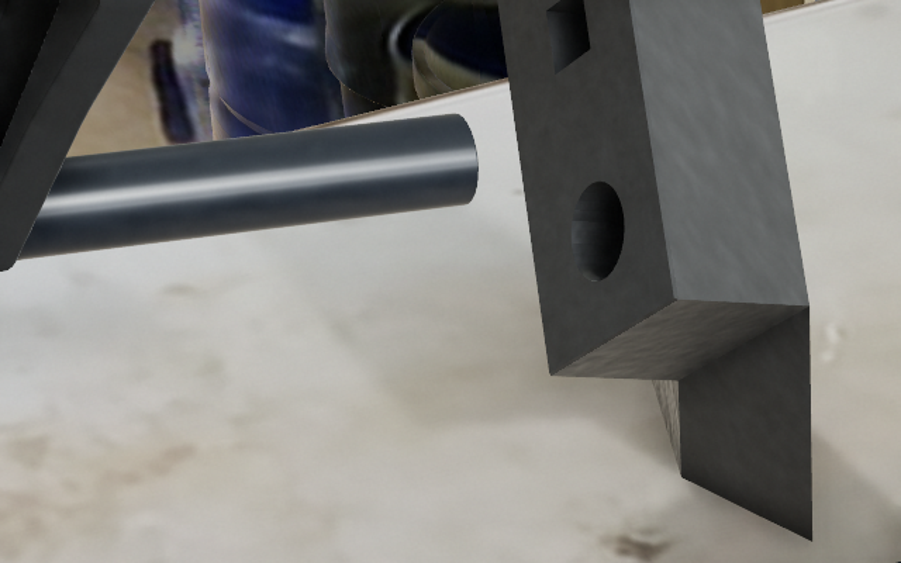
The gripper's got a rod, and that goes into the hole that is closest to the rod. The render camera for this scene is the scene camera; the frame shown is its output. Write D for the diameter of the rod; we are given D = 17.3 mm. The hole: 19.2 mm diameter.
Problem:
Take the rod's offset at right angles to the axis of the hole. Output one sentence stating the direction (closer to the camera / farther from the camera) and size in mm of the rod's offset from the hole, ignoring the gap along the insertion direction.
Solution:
The rod is 1.3 mm farther from the camera.
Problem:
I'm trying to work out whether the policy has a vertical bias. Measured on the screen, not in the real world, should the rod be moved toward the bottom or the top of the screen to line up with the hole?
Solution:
Bottom
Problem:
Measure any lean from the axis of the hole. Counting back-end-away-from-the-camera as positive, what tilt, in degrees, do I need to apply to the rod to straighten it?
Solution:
-7 degrees
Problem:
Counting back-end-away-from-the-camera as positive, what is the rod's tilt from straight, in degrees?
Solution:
7 degrees
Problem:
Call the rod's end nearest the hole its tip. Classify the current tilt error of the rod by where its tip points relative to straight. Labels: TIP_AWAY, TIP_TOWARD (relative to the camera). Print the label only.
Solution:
TIP_TOWARD
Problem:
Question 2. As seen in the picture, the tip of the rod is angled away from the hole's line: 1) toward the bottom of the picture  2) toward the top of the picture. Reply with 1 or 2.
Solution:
2
